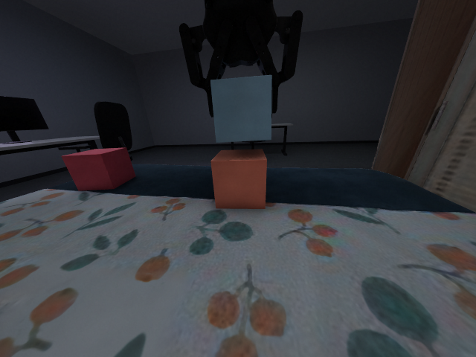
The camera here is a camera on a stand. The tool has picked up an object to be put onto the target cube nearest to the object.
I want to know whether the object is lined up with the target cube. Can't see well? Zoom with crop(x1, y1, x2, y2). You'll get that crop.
crop(170, 50, 300, 180)
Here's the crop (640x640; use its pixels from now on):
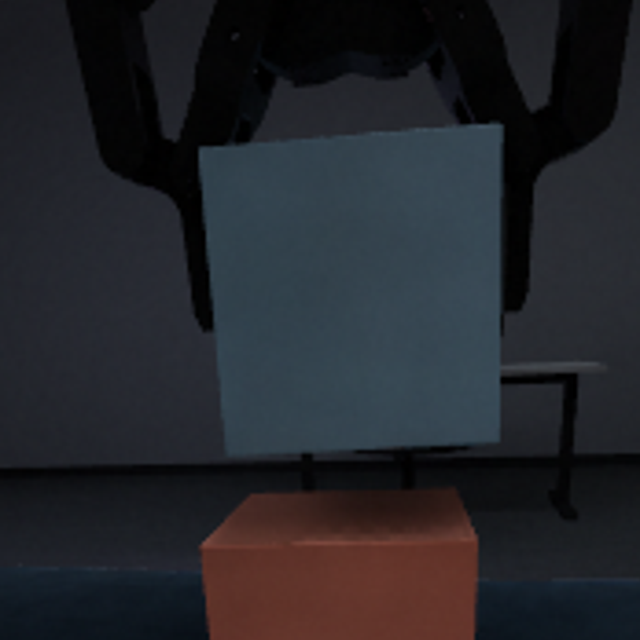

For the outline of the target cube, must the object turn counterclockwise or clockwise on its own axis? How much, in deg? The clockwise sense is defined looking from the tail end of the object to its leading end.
Clockwise, 1°

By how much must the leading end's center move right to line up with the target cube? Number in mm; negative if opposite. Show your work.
Leading end at [364, 449], target cube at [345, 512]
Gap along the axis ≈ 16.2 mm
Pushed straight on, it lands at [365, 503]
Its miss has a component of 21.0 px right
Scale that way ≈ 3.33 px/mm
Offset = 21.0 / 3.33 = 6.3 mm
So: -6.3

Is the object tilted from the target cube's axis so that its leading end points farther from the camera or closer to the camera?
Closer

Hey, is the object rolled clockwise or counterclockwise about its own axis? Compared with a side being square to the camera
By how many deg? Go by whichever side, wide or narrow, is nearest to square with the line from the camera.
Clockwise, 1°

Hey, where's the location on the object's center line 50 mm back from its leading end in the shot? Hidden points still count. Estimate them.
[357, 267]

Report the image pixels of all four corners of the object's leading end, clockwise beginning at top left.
[225, 456], [268, 454], [468, 444], [500, 443]

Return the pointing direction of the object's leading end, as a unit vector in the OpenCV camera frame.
[0.05, 0.97, 0.25]
